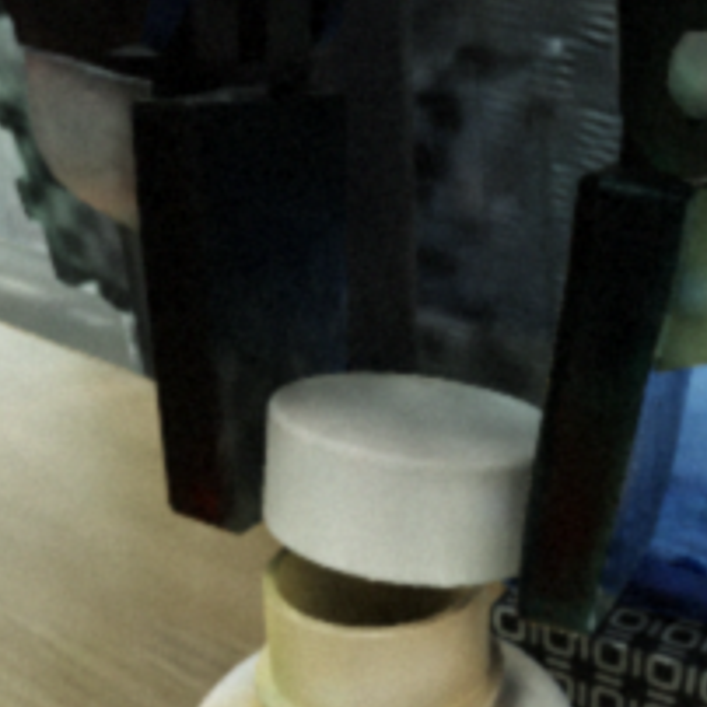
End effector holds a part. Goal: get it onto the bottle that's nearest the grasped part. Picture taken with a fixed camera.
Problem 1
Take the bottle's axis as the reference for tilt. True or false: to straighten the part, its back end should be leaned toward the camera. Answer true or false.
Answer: true
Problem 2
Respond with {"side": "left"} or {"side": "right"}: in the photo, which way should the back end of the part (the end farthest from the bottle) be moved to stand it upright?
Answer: {"side": "left"}
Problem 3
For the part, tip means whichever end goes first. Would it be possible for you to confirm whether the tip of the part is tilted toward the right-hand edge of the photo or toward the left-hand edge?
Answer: It is tilted toward the left-hand edge.
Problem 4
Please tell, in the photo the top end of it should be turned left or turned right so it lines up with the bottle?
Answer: left
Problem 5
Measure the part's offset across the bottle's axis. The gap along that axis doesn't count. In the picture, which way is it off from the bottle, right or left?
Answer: right
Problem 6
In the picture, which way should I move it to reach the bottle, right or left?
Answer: left
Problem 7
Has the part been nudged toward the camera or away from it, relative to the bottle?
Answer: Away from it
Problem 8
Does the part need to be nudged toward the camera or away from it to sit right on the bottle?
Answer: Toward it
